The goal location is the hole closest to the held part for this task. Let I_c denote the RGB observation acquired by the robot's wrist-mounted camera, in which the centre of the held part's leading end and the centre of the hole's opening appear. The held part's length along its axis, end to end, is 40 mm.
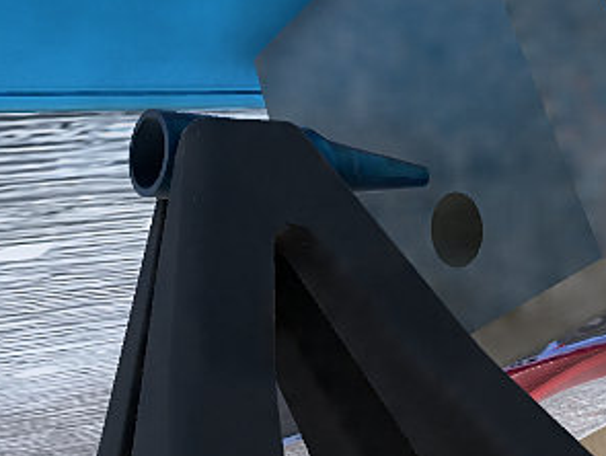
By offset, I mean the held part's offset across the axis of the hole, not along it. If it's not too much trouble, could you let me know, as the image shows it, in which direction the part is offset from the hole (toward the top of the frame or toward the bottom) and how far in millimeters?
Toward the top of the frame, 6.6 mm

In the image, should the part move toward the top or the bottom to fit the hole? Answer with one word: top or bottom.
bottom

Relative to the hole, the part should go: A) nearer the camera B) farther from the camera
A

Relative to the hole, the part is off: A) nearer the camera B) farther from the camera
B

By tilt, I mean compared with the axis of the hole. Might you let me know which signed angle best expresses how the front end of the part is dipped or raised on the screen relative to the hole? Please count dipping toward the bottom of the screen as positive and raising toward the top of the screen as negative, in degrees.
+4°

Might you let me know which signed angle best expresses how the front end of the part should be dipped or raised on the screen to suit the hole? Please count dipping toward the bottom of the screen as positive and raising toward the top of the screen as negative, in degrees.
-4°

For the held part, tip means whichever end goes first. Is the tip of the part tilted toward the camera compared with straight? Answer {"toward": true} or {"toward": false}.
{"toward": true}
